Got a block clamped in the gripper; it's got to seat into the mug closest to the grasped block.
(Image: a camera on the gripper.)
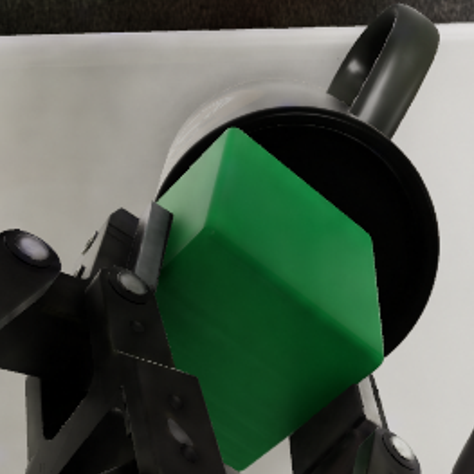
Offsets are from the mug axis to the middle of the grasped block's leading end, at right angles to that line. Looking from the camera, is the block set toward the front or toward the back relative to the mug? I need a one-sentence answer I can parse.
It is set toward the front.
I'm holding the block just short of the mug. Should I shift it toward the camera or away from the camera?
I should shift it away from the camera.
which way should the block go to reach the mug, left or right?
right
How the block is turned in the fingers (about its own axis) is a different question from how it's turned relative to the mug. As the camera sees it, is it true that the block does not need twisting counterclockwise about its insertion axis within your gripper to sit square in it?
No
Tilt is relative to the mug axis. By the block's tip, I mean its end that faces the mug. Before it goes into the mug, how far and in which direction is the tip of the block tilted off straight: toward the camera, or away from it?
16° toward the camera
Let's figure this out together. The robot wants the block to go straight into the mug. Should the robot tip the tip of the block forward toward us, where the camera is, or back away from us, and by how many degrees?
Back away from us, 16 degrees.
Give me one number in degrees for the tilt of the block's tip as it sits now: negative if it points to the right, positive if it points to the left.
-10°
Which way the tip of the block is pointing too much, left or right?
It points too much to the right.
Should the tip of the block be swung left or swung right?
It should be swung left.
